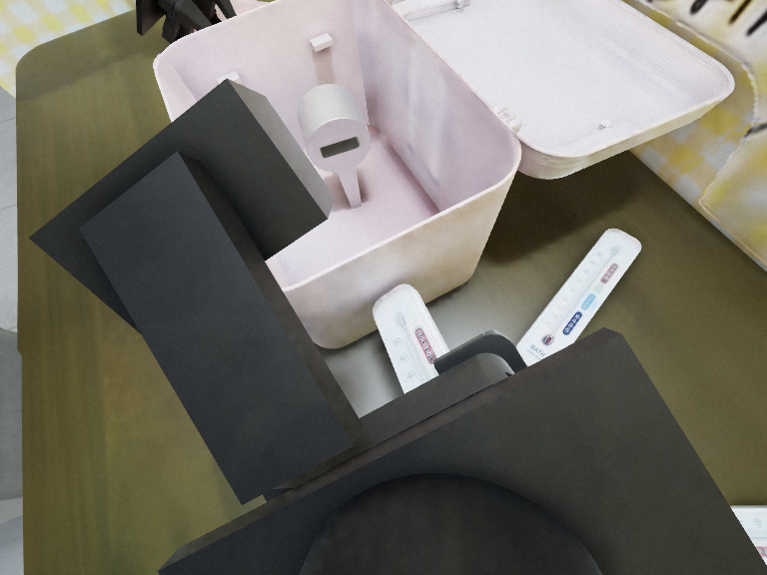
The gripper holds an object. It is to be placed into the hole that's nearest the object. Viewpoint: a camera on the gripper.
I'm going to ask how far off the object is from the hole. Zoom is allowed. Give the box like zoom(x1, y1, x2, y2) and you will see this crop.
zoom(160, 80, 570, 490)
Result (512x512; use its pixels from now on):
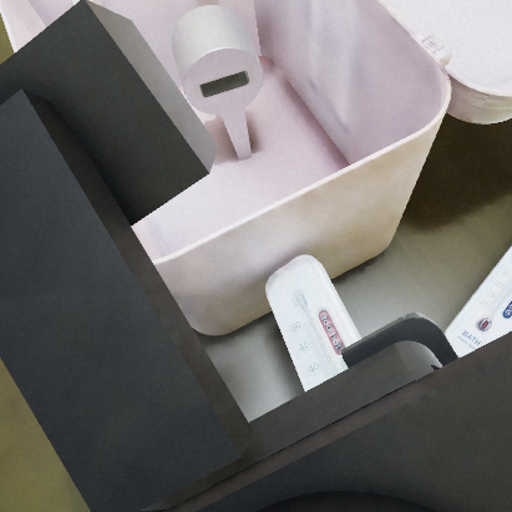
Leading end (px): (288, 268)
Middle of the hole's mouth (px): (224, 84)
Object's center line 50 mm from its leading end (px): (330, 358)
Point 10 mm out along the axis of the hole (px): (228, 96)
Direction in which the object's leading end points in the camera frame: [-0.33, -0.73, 0.60]
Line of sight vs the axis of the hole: 43°
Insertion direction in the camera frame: [-0.30, -0.87, 0.40]
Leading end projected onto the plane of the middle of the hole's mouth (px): (225, 86)

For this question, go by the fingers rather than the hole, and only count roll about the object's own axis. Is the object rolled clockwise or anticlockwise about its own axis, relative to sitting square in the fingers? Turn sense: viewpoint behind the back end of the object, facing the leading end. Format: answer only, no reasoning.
Anticlockwise

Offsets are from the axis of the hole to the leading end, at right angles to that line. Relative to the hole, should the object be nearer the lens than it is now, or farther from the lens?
Nearer

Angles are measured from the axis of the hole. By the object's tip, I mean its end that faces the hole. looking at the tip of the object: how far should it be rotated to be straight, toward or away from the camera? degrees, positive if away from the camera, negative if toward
-13°

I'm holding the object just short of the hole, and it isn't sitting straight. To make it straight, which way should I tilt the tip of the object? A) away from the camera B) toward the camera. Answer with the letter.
B

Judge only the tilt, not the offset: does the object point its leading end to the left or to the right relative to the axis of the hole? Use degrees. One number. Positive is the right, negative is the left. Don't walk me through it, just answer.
-5

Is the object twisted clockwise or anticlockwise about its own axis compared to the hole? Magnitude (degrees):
Anticlockwise, 22°

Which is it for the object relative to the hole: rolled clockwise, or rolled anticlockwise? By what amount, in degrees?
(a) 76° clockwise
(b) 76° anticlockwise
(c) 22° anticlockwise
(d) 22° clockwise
c
